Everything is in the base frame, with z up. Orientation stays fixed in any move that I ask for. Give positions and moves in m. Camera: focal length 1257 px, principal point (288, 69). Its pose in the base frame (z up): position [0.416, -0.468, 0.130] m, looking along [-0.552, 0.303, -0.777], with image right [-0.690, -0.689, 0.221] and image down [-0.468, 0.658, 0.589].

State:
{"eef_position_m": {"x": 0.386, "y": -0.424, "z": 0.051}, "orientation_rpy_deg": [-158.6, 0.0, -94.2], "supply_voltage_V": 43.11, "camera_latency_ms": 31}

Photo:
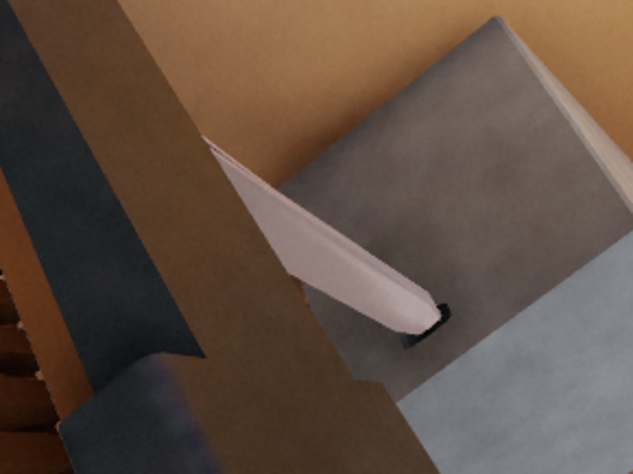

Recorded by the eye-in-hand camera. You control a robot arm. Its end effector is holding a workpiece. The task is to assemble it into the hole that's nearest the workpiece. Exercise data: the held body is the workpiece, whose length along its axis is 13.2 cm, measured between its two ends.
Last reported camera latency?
31 ms
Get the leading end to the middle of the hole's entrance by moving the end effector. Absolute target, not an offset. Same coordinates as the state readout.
{"x": 0.383, "y": -0.422, "z": 0.048}
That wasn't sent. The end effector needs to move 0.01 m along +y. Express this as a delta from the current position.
{"x": 0.000, "y": 0.010, "z": 0.000}
